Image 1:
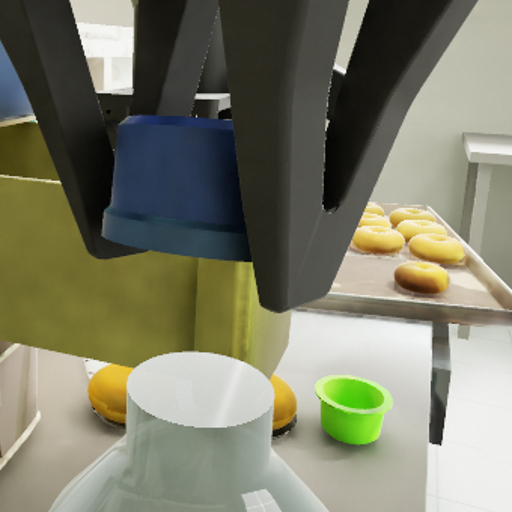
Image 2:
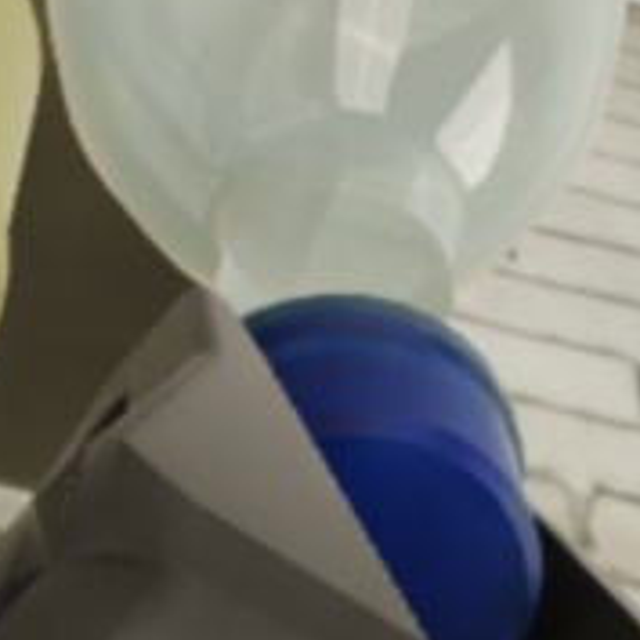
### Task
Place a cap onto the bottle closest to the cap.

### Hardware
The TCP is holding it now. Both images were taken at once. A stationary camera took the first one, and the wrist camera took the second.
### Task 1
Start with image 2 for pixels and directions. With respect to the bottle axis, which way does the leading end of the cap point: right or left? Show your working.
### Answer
Leading end at (334, 461)
10 mm back along its center line: (339, 523)
If it were straight, that would be at (333, 539)
The difference has a component of 6.1 px right
At about 11.16 px/mm, that's 6.1 / 11.16 = 0.5 mm
Its tail end leans asin(0.5 / 10) = 3° that way, so its leading end points left
Answer: Left

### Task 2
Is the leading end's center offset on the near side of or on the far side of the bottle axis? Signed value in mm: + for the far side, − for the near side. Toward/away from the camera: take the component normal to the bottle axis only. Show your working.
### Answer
Image 2: leading end at (334, 461), bottle at (335, 291)
Image 1: leading end at (205, 243), bottle at (199, 385)
Let g be the gap along the axis, d the offset away from image 2's camera, and s the offset to the right in image 2
s ≈ -0.1 mm
In image 2 it looks 16.0 mm out along the axis: 0.6 g + 0.8 d = 16.0
In image 1 it looks 22.9 mm out along the axis: 0.87 g - 0.49 d = 22.9
Solving: g = 26.4 mm, d = 0.2 mm
Answer: +0.2

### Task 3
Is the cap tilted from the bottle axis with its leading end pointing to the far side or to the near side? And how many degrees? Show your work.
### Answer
Leading end at (334, 461)
10 mm back along its center line: (339, 523)
If it were straight, that would be at (333, 539)
The difference has a component of 14.6 px to the near side
At about 8.2 px/mm, that's 14.6 / 8.2 = 1.8 mm
Its tail end leans asin(1.8 / 10) = 10° that way, so its leading end points to the far side
Answer: 10 degrees to the far side
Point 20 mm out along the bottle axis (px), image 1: (204, 279)
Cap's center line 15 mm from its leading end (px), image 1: (214, 155)
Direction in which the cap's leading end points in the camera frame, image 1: [-0.10, 0.99, 0.03]
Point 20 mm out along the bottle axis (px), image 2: (334, 414)
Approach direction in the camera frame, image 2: [0.01, -0.50, 0.87]
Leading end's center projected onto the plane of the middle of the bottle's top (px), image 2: (334, 293)
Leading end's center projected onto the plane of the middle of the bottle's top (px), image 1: (199, 386)
